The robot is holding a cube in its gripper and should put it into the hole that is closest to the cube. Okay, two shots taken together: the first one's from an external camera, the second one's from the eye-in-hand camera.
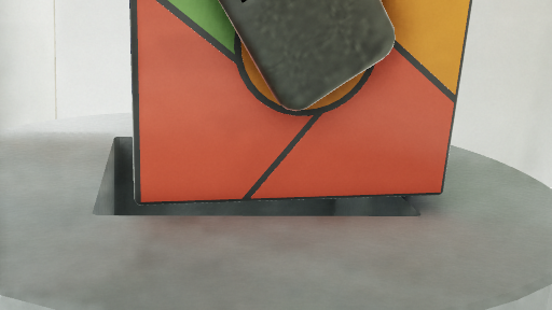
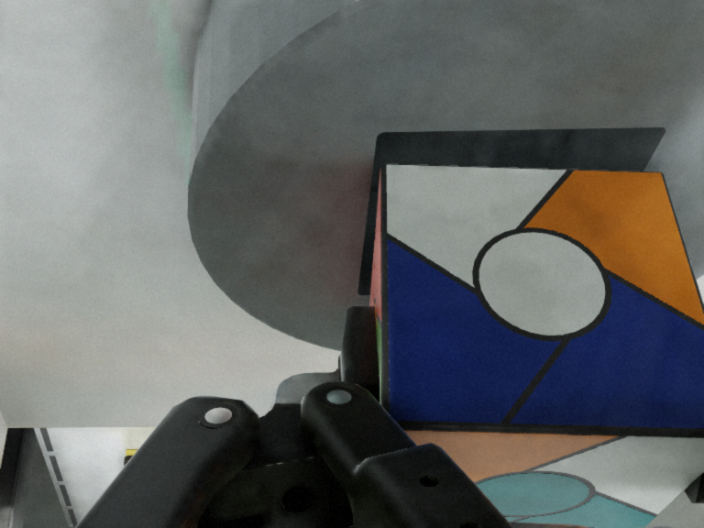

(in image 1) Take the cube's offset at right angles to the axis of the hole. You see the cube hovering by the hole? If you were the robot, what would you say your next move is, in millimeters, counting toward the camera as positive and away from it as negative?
+1.9 mm

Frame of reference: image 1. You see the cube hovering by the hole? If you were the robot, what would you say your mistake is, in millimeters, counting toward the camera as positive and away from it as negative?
-1.9 mm

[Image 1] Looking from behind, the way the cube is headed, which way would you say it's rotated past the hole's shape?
Counterclockwise.

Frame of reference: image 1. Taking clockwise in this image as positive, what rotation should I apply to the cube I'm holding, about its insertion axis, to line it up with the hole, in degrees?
+2°

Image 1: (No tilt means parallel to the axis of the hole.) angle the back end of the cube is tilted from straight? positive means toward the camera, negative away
+6°

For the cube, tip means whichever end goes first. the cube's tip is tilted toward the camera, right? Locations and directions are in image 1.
no

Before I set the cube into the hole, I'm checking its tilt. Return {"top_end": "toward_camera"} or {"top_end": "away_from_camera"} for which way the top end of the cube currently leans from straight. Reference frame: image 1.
{"top_end": "toward_camera"}

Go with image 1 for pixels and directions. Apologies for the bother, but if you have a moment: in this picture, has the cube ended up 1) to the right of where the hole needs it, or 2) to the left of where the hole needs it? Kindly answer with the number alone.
1

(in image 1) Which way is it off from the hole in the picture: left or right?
Right
